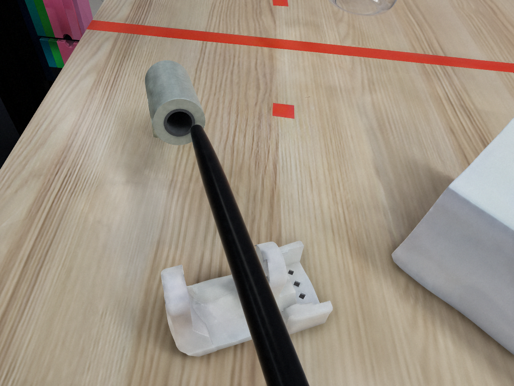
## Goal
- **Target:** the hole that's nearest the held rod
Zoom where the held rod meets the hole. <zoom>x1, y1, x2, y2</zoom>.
<zoom>140, 70, 240, 170</zoom>
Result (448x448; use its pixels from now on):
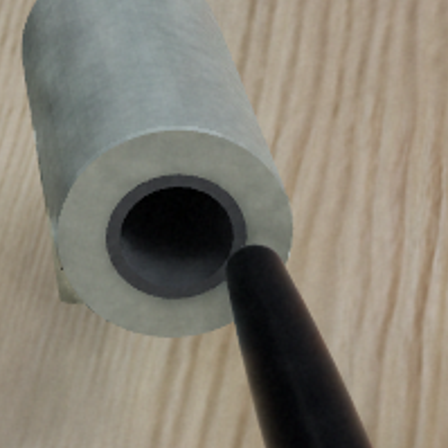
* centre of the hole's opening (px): [177, 238]
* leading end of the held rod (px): [251, 261]
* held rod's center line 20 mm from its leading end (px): [281, 348]
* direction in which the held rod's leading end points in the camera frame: [-0.30, -0.64, 0.71]
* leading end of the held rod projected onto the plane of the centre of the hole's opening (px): [231, 205]

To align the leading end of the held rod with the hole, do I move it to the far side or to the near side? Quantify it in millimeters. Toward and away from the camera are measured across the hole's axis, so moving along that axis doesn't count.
2.5 mm to the far side

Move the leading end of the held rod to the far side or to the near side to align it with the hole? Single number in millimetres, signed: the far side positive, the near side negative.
2.5

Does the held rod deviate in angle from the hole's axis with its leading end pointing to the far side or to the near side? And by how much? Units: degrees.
1° to the near side

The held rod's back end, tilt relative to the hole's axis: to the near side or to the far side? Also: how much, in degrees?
1° to the far side
